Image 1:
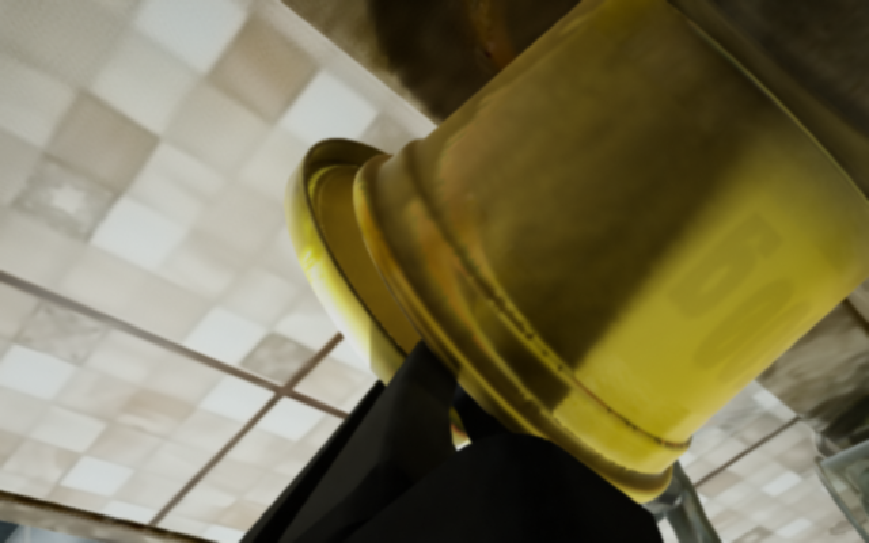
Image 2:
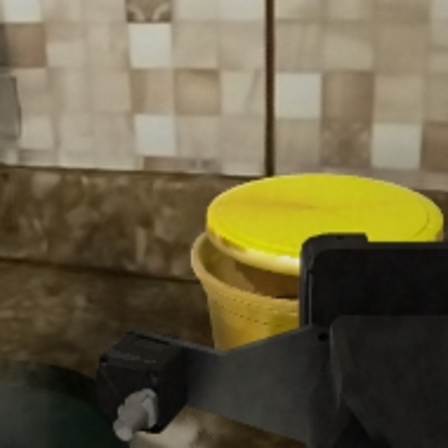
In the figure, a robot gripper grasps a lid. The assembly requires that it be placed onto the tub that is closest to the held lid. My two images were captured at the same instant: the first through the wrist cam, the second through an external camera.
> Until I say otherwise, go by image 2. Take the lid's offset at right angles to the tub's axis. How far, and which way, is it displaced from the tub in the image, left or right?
8 mm right
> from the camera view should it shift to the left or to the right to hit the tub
to the left
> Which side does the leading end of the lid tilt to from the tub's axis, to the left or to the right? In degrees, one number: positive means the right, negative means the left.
0
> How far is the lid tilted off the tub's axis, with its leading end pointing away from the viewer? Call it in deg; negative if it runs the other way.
-1
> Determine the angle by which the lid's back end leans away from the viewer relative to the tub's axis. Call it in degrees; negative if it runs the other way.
1
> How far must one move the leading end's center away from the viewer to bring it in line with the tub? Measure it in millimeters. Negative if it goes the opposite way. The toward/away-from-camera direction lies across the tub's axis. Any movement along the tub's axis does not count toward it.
-14
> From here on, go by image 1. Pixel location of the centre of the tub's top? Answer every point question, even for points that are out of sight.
(514, 313)
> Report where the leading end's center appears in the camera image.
(470, 284)
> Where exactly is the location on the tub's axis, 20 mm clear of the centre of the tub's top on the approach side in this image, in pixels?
(464, 358)
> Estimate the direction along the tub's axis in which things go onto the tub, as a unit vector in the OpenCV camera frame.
[0.67, -0.65, -0.35]
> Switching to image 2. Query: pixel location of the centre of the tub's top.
(304, 249)
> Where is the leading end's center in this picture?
(321, 227)
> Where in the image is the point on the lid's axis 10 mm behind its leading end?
(321, 209)
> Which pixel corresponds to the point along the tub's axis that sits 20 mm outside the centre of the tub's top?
(304, 212)
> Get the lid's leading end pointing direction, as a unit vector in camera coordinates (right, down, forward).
[0.06, 0.94, 0.35]
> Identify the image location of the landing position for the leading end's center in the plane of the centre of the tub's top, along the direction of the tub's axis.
(321, 238)
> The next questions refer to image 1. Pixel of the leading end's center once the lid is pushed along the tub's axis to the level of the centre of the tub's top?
(485, 270)
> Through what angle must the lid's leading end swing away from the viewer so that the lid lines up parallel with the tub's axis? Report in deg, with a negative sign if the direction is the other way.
0
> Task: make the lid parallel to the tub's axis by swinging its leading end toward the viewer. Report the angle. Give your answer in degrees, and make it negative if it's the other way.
0
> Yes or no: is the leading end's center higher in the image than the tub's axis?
yes
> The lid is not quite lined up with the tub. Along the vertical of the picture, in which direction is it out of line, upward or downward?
Upward
